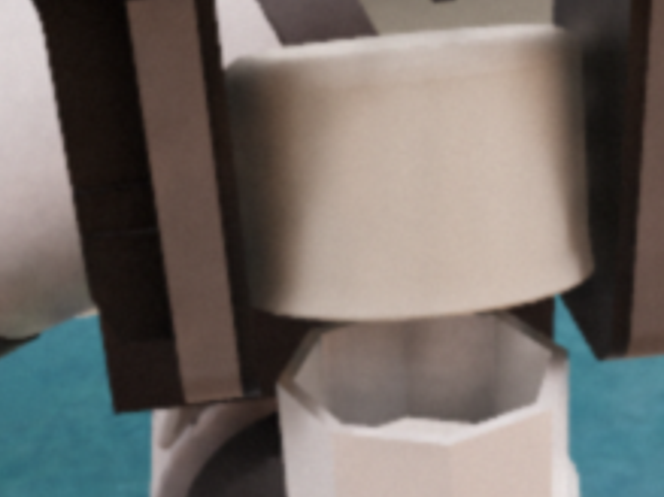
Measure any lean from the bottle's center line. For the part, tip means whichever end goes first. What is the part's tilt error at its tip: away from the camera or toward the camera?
The tip is off by 13.3° toward the camera.
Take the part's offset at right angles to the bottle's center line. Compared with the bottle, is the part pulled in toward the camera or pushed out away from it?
Pushed out
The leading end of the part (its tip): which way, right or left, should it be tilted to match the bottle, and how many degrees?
Left, 1.6°
